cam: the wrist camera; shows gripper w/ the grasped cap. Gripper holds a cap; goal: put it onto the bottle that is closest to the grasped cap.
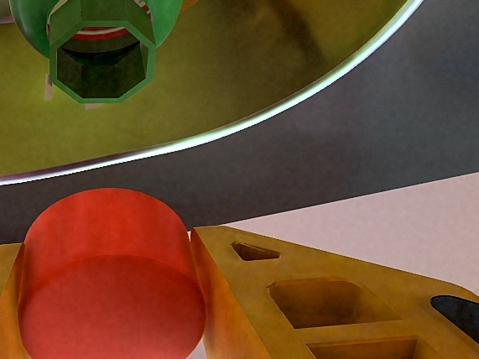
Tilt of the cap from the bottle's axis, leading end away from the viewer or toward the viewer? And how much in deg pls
Away, 11 deg

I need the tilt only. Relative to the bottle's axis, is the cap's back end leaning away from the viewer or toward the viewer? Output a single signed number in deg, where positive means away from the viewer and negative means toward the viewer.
-11

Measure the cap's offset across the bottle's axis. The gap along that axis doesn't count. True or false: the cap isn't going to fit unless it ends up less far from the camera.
True
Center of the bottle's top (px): (101, 64)
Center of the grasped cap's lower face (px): (106, 252)
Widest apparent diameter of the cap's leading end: 166 px
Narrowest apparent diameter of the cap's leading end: 124 px
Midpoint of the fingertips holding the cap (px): (110, 262)
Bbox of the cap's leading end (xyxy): [23, 186, 189, 311]
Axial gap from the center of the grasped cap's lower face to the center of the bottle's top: 33.8 mm
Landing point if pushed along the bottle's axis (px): (95, 111)
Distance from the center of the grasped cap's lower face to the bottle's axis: 12.5 mm
